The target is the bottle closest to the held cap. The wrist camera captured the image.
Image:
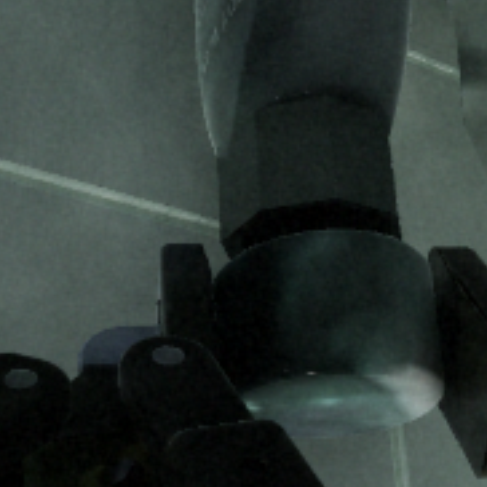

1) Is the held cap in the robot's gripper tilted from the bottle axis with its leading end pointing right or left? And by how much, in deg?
0°
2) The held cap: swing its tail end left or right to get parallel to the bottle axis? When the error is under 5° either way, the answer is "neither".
neither
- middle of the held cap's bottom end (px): (317, 276)
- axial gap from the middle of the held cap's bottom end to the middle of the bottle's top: 7 mm
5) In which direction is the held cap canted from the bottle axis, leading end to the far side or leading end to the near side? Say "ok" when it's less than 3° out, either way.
ok
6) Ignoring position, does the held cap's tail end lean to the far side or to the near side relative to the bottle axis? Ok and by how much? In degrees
far side, 1°
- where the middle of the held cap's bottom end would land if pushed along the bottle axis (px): (314, 241)
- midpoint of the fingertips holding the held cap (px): (309, 291)
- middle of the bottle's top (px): (313, 245)
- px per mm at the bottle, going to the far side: 2.7
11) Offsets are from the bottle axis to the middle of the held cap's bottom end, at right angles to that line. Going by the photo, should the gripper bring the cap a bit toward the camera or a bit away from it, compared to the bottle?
A bit away from the camera, 2 mm.
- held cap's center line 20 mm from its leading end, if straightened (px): (327, 388)
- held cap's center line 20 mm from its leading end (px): (327, 389)
